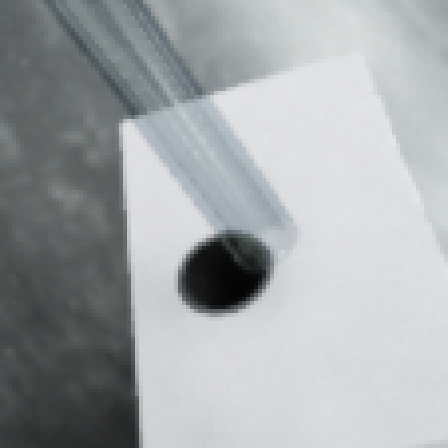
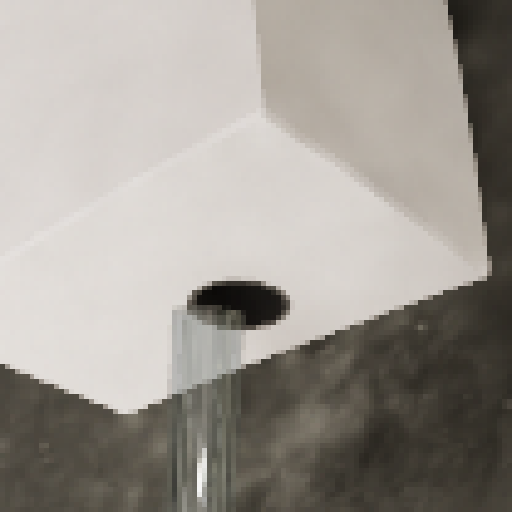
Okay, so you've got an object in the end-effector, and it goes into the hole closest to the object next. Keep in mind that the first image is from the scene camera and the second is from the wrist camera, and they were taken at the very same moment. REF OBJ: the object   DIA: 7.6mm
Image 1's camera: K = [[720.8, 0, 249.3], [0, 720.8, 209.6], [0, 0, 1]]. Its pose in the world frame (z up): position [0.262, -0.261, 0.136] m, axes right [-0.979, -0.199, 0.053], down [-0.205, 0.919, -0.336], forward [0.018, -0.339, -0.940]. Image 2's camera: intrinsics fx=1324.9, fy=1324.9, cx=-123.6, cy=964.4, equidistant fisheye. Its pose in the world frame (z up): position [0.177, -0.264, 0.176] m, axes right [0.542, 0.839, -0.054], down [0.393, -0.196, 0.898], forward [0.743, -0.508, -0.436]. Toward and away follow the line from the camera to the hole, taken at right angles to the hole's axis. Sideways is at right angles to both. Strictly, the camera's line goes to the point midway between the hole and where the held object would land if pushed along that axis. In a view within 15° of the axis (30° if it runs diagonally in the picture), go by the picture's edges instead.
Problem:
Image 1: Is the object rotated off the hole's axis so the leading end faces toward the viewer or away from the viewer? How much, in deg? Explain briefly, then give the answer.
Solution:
If it were straight, the object would be seen about 36° from end-on
It's seen about 57° from end-on
Its rear end leans 57 - 36 = 21° away from the viewer, so its leading end points toward the viewer
=> Toward, 21°
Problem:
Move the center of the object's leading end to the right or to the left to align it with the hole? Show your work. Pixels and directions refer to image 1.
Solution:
Leading end at [270, 246], hole at [224, 271]
Gap along the axis ≈ 3.8 mm
Pushed straight in, it lands at [277, 265]
Its miss has a component of 51.1 px to the right
Scale that way ≈ 8.69 px/mm
Offset = 51.1 / 8.69 = 5.9 mm
=> Left
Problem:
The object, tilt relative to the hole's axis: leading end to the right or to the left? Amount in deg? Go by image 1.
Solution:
Right, 10°
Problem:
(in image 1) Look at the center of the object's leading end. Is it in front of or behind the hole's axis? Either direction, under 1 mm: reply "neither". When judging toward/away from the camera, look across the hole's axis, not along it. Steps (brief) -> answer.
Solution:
Image 1: leading end at [270, 246], hole at [224, 271]
Image 2: leading end at [208, 310], hole at [239, 305]
Let g be the gap along the axis, d the offset away from image 1's camera, and s the offset to the right in image 1
s ≈ 5.9 mm
In image 1 it looks 0.1 mm out along the axis: 0.59 g + 0.81 d - 0.05 s = 0.1
In image 2 it looks 0.6 mm out along the axis: 0.86 g + 0.4 d - 0.31 s = 0.6
Solving: g = 3.9 mm, d = -2.4 mm
=> In front
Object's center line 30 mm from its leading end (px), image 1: [106, 18]
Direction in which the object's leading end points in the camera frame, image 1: [0.50, 0.71, 0.49]
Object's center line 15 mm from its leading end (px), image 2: [202, 448]
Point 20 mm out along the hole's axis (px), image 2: [243, 468]
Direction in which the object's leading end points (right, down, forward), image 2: [0.02, -0.93, -0.37]
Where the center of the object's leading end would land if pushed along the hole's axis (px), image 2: [207, 280]
